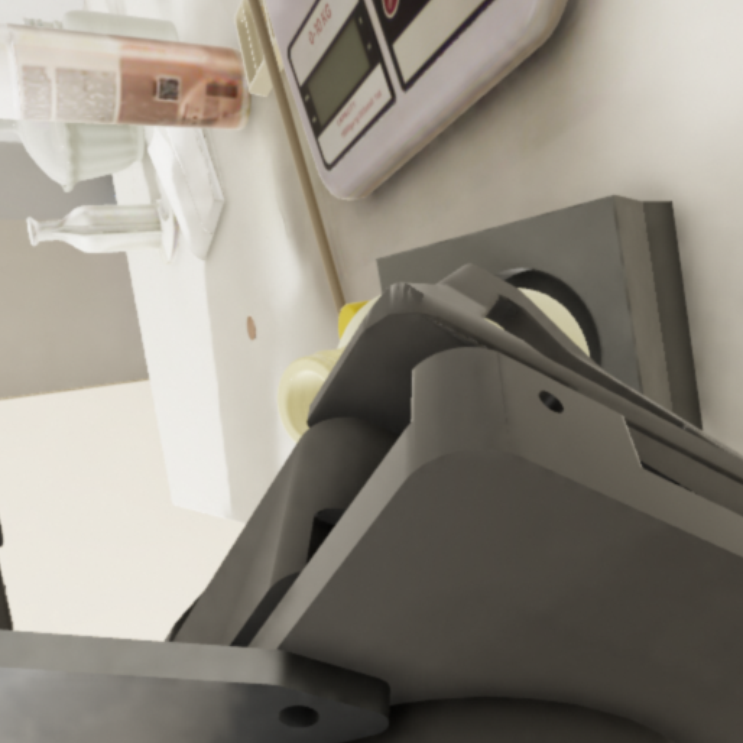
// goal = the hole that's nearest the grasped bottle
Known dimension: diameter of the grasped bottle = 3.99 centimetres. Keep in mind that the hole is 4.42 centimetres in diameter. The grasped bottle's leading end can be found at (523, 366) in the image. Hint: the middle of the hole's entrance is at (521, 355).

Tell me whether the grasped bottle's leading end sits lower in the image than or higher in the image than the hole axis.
lower

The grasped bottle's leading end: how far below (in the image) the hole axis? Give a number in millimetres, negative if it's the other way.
3.1

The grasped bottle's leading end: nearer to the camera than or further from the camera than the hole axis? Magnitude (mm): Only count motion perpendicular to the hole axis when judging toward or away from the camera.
nearer, 0.5 mm

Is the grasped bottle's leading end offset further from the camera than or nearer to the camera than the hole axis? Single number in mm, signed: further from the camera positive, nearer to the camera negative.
-0.5

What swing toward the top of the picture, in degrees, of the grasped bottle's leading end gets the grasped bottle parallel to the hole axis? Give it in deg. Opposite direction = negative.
1
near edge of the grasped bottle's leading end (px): (591, 352)
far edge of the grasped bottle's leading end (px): (462, 379)
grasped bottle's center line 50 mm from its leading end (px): (397, 389)
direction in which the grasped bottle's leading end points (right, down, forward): [0.55, -0.12, 0.82]
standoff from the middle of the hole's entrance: 1.2 mm
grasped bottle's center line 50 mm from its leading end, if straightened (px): (402, 393)
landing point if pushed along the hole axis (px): (525, 366)
